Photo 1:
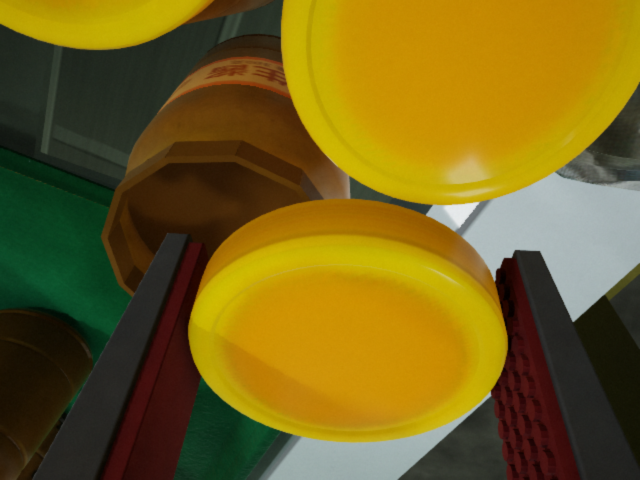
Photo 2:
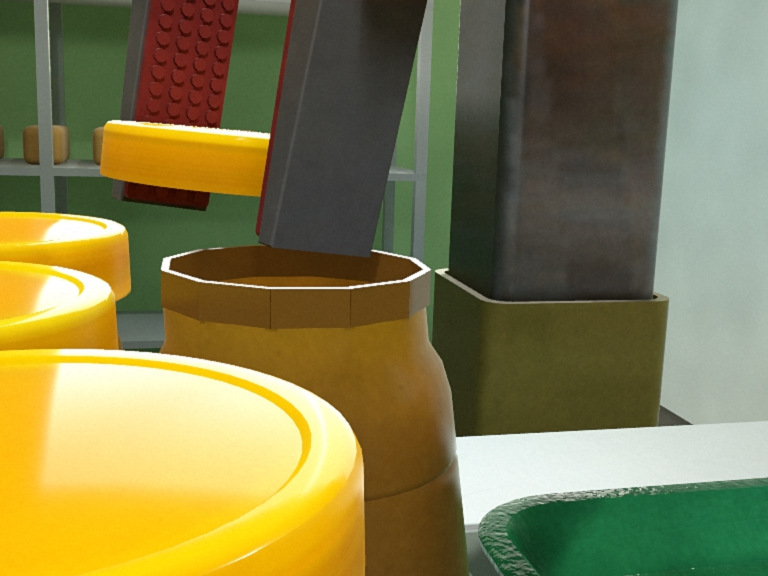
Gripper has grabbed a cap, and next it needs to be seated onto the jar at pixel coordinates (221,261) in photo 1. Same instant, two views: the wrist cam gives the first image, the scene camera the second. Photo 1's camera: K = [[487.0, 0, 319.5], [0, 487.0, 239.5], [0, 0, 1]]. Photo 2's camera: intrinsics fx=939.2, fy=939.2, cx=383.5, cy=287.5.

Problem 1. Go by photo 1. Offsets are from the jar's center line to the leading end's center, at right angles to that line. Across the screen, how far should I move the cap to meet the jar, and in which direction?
27.7 mm to the left
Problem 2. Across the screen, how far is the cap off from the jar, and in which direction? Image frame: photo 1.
27.7 mm to the right
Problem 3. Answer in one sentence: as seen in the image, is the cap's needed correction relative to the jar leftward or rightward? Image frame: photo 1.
Its needed correction is leftward.
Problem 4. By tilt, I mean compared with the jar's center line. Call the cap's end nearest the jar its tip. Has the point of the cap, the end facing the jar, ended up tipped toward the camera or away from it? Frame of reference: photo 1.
Toward the camera
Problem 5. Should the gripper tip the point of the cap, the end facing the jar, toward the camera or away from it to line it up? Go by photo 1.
Away from it
